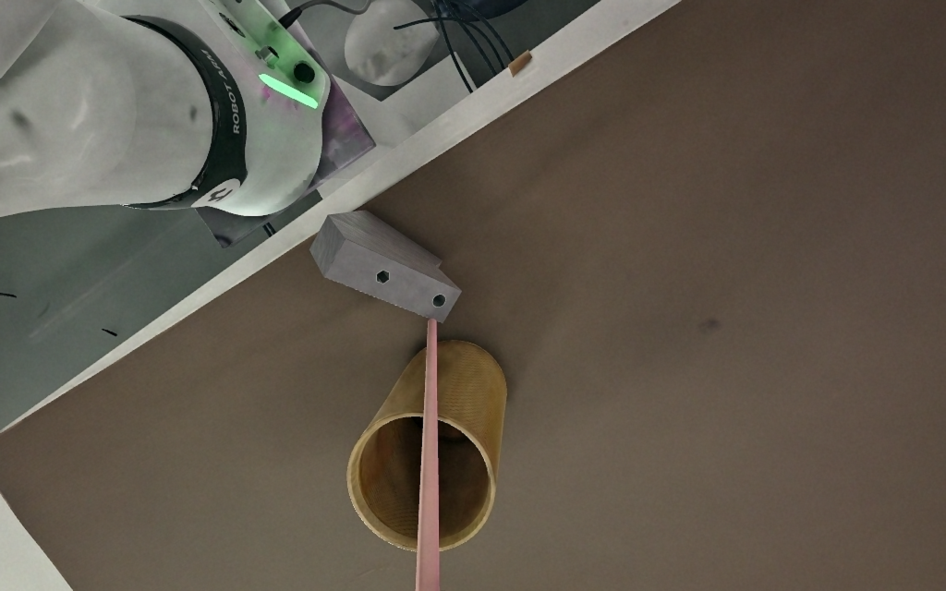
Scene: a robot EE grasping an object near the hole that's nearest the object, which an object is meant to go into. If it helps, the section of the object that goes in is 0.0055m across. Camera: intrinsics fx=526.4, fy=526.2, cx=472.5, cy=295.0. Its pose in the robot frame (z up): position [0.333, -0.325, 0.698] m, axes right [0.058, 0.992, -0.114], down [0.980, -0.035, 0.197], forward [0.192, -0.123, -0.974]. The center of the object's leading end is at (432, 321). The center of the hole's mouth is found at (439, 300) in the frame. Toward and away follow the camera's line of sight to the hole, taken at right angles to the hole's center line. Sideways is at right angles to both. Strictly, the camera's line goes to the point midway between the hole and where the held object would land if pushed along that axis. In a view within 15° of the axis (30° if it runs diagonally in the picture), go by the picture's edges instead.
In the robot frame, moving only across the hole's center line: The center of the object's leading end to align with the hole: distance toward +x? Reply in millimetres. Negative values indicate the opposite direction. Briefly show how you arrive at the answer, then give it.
Move to the right ≈ 11.3 mm, along [-0.58, 0.76, -0.29]
Move further from the camera ≈ -5.7 mm, along [0.77, 0.40, -0.51]
x: 11.3 × -0.58 + -5.7 × 0.77 = -10.9 mm
=> -10.9
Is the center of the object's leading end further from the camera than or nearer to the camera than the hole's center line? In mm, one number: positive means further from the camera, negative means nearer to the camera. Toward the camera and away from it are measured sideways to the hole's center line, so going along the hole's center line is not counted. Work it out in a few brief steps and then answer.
Leading end at (432, 321), hole at (439, 300)
Gap along the axis ≈ 3.5 mm
Pushed straight in, it lands at (430, 318)
Its miss has a component of 7.6 px further from the camera
Scale that way ≈ 1.34 px/mm
Offset = 7.6 / 1.34 = 5.7 mm
=> 5.7
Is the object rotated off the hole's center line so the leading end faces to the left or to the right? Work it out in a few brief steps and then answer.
Leading end at (432, 321)
50 mm back along its center line: (431, 368)
If it were straight, that would be at (466, 363)
The difference has a component of 30.3 px to the left
At about 1.9 px/mm, that's 30.3 / 1.9 = 15.9 mm
Its rear end leans asin(15.9 / 50) = 19° that way, so its leading end points to the right
=> right
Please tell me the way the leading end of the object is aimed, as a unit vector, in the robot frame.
[-0.28, -0.15, -0.95]
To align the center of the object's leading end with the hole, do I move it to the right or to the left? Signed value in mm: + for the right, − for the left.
11.3
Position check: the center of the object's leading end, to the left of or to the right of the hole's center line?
left
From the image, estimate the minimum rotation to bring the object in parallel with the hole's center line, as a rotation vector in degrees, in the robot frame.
[-21, 2, 6]
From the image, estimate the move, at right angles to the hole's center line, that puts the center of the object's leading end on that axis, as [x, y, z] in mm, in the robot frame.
[-10.9, 6.4, -0.4]
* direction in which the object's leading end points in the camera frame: [-0.06, -0.46, 0.89]
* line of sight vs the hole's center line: 34°
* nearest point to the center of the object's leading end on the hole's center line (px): (441, 303)
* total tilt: 22°
